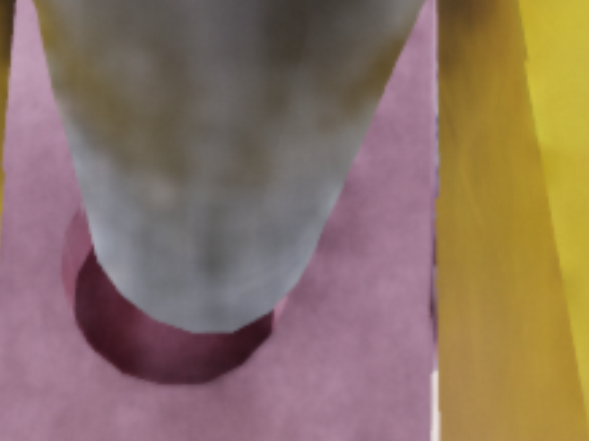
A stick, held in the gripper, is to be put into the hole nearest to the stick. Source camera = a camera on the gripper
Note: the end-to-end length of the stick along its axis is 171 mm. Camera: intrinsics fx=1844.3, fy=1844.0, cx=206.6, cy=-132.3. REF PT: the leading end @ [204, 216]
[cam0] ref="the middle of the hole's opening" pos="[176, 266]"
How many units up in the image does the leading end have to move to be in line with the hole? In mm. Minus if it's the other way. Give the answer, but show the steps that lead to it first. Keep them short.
Leading end at [204, 216], hole at [176, 266]
Gap along the axis ≈ 13.6 mm
Pushed straight in, it lands at [201, 239]
Its miss has a component of 27.0 px up in the image
Scale that way ≈ 9.82 px/mm
Offset = 27.0 / 9.82 = 2.7 mm
Final answer: -2.7
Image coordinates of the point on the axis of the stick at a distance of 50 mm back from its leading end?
[215, 94]
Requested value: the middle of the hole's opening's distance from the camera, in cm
19.3 cm
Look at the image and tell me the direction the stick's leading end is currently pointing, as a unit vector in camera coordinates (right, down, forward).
[-0.02, 0.35, 0.94]
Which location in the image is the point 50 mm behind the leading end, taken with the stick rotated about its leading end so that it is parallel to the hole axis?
[219, 92]
